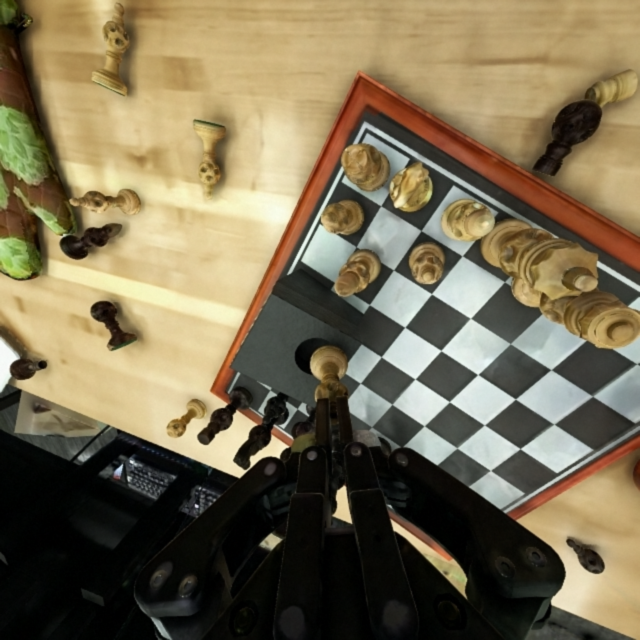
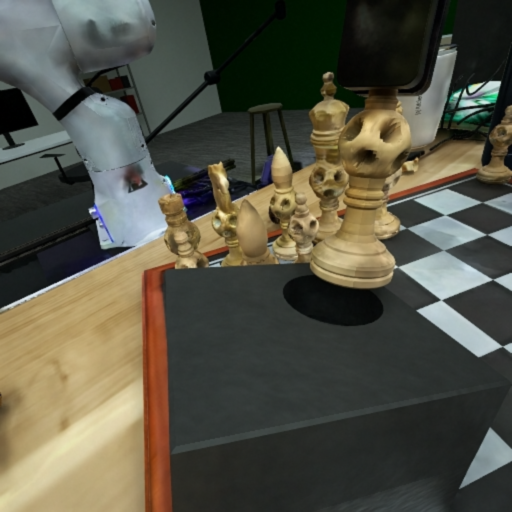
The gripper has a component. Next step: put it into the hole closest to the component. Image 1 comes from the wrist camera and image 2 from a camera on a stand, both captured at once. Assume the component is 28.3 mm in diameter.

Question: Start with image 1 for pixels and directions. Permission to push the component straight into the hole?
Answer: Not yet. Tilt the component's rear end 2° away from the camera, pivoting on its leading end. Move the component 9.8 mm left. Then guide it straight in.
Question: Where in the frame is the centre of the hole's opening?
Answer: (316, 357)
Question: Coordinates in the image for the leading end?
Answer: (328, 361)
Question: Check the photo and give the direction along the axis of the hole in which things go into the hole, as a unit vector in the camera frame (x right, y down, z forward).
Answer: [-0.01, -0.39, 0.92]
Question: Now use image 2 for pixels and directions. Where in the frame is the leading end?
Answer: (349, 272)
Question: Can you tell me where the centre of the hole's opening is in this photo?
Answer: (331, 296)
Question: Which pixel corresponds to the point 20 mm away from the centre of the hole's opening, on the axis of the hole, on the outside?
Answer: (342, 242)
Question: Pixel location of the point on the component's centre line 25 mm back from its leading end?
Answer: (360, 203)
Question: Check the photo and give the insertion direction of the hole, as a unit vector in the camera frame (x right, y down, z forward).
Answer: [-0.07, 0.92, 0.38]
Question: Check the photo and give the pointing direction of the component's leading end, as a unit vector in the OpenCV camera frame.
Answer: [-0.04, 0.93, 0.36]
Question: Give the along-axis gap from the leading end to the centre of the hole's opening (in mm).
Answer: 6.6
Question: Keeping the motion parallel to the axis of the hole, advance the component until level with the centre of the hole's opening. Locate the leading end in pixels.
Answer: (345, 288)
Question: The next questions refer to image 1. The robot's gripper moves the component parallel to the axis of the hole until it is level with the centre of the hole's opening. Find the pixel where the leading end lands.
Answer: (328, 357)
